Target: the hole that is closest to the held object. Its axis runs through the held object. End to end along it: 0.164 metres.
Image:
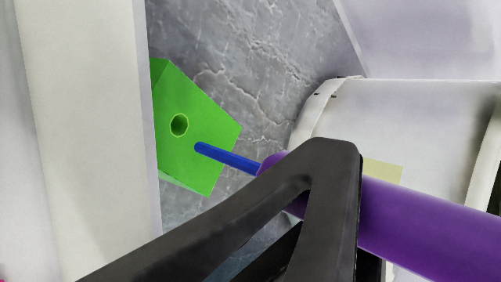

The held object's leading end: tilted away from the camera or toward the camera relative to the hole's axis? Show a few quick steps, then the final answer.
If it were straight, the held object would be seen about 45° from end-on
It's seen about 37° from end-on
Its tail end leans 45 - 37 = 8° toward the camera, so its leading end points away from the camera
Final answer: Away

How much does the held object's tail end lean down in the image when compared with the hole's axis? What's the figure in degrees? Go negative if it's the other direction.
3

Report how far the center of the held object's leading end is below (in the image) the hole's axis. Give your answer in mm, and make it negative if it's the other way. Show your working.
Leading end at [196, 146], hole at [179, 125]
Gap along the axis ≈ 14.2 mm
Pushed straight in, it lands at [174, 139]
Its miss has a component of 15.2 px down in the image
Scale that way ≈ 2.24 px/mm
Offset = 15.2 / 2.24 = 6.8 mm
Final answer: 6.8

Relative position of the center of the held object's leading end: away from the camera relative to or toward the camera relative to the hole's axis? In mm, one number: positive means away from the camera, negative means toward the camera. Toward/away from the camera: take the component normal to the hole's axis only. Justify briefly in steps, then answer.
Leading end at [196, 146], hole at [179, 125]
Gap along the axis ≈ 14.2 mm
Pushed straight in, it lands at [174, 139]
Its miss has a component of 0.4 px toward the camera
Scale that way ≈ 1.71 px/mm
Offset = 0.4 / 1.71 = 0.2 mm
Final answer: -0.2
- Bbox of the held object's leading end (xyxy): [192, 140, 201, 151]
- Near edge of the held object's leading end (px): [192, 145]
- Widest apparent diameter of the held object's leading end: 11 px
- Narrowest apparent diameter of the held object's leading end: 9 px
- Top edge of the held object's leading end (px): [198, 141]
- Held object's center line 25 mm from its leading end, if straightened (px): [241, 159]
